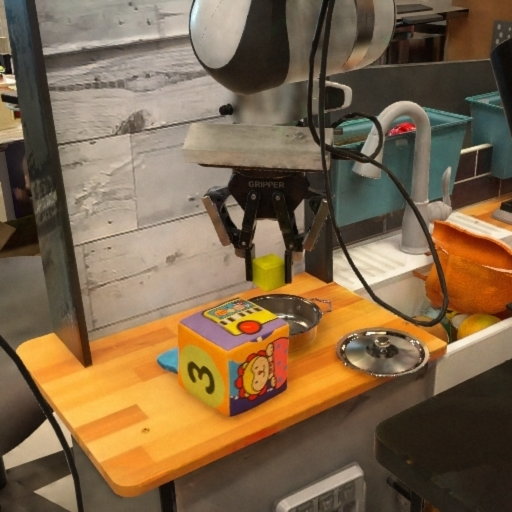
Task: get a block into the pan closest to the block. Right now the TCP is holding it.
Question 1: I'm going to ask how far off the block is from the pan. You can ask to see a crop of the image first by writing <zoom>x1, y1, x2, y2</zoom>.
<zoom>210, 200, 380, 370</zoom>
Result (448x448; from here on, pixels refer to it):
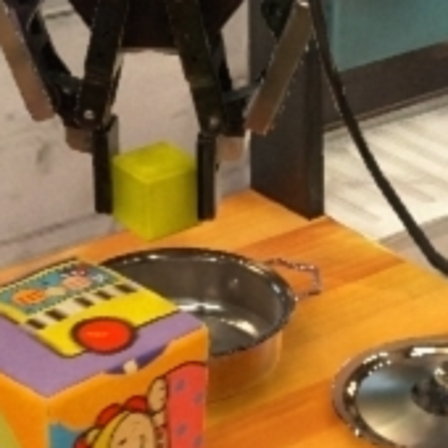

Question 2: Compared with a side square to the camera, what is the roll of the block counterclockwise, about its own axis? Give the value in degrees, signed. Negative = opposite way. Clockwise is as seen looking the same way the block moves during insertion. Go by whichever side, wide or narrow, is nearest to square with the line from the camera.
33

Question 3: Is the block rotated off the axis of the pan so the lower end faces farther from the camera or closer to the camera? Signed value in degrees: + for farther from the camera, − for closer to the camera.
1

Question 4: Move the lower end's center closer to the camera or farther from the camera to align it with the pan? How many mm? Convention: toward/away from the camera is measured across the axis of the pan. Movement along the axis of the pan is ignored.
Unclear from this view: probably between 3.0 mm farther and 13.0 mm farther. A closer look or another angle would help.

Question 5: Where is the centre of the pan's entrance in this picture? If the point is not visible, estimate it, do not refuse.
(177, 300)

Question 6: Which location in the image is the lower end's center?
(157, 222)

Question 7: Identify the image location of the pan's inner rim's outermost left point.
(64, 302)

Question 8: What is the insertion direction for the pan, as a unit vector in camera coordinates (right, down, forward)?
[0.03, 0.91, 0.40]

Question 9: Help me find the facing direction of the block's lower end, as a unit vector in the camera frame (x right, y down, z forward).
[0.03, 0.91, 0.42]

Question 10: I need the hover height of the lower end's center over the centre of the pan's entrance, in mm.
39.7 mm

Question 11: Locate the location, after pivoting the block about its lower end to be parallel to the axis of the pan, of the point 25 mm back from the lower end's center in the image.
(156, 167)

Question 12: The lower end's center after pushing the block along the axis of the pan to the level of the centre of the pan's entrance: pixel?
(159, 305)
